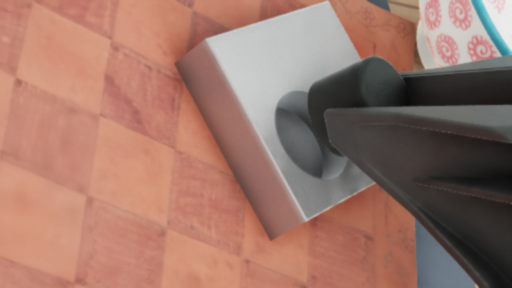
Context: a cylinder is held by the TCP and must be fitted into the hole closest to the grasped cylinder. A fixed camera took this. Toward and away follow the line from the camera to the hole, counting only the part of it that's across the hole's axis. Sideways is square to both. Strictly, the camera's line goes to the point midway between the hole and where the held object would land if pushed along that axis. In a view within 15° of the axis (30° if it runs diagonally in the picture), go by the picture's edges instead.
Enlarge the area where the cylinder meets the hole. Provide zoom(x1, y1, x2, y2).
zoom(240, 30, 430, 220)
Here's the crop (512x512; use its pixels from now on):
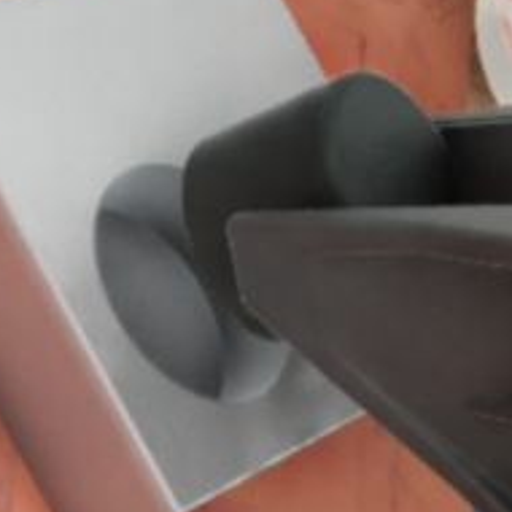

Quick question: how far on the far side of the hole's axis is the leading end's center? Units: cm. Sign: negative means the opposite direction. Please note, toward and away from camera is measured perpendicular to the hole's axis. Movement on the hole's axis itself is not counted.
0.9

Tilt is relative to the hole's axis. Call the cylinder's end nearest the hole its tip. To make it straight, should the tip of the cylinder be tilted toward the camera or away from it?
The tip should be tilted 6° away from the camera.

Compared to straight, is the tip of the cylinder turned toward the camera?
Yes

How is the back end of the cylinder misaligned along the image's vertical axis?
Tilted down

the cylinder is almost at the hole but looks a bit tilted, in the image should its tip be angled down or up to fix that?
its tip should be angled down.
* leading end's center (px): (250, 238)
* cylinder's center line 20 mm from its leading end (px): (376, 185)
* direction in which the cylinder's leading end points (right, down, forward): [-0.74, 0.32, 0.59]
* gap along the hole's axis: 0.4 cm
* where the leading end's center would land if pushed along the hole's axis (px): (230, 251)
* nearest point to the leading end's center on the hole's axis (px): (215, 268)
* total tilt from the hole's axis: 10 deg
